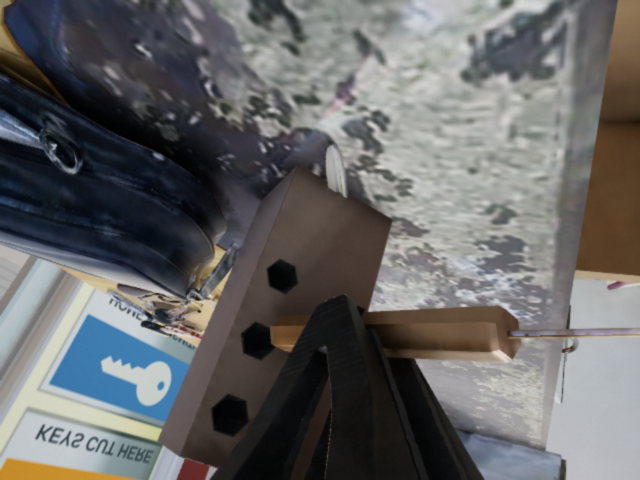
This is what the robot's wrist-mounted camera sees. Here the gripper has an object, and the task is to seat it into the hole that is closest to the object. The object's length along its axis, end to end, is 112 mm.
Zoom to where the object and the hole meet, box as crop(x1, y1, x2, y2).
crop(230, 280, 330, 380)
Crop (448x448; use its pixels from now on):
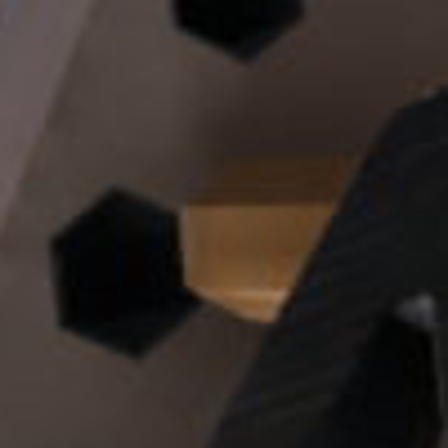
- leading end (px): (230, 240)
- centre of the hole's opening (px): (126, 272)
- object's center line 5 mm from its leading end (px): (269, 240)
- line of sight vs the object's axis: 34°
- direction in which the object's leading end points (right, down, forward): [-0.62, 0.16, 0.77]
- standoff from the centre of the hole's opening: 9 mm
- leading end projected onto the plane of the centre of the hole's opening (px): (184, 251)
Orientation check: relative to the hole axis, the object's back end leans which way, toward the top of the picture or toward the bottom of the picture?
down
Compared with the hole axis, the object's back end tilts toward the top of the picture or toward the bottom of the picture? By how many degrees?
down, 7°
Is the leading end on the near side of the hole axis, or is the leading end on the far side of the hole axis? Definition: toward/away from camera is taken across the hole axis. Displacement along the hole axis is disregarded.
far side
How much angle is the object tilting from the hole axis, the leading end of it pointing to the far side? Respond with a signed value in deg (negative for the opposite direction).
-10
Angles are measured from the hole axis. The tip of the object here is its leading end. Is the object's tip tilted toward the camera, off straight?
Yes.
